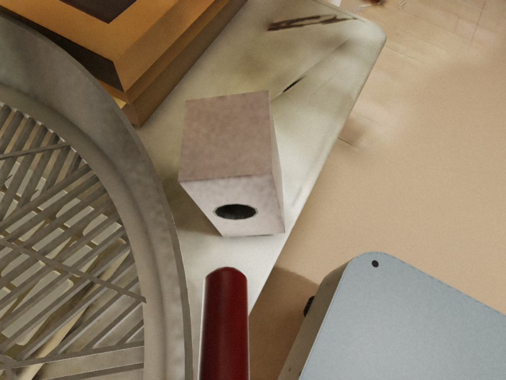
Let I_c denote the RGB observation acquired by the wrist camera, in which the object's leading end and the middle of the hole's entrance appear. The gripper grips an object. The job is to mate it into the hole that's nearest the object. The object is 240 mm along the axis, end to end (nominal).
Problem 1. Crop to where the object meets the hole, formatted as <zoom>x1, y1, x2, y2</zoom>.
<zoom>130, 140, 370, 380</zoom>
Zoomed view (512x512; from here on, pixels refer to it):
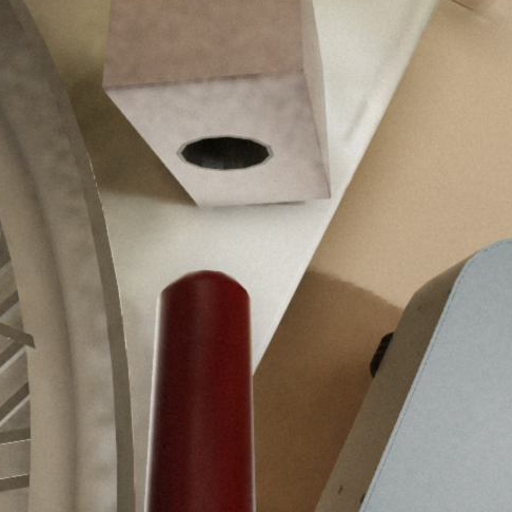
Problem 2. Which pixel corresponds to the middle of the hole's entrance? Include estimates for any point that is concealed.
(225, 154)
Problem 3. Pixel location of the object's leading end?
(204, 281)
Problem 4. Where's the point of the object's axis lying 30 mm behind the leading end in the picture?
(201, 425)
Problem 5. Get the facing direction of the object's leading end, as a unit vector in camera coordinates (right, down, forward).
[-0.03, -0.81, 0.58]
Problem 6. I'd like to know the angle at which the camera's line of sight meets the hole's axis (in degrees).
68°
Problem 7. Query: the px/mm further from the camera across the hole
1.5
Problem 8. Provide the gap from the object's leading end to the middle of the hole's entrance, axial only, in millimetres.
30.5 mm
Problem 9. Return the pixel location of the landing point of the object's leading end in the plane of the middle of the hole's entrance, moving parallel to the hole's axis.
(207, 156)
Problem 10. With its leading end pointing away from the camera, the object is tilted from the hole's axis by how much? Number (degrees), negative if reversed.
10
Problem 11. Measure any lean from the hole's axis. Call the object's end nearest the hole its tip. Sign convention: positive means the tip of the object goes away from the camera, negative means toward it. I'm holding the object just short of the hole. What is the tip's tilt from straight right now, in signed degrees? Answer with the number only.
10
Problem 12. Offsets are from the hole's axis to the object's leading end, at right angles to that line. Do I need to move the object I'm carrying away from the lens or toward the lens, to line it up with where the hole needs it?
I need to move it toward the lens.
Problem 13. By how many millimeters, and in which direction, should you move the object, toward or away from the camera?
1.6 mm toward the camera
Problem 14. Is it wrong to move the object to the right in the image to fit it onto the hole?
No
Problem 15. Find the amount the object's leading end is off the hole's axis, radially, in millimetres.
4.7 mm
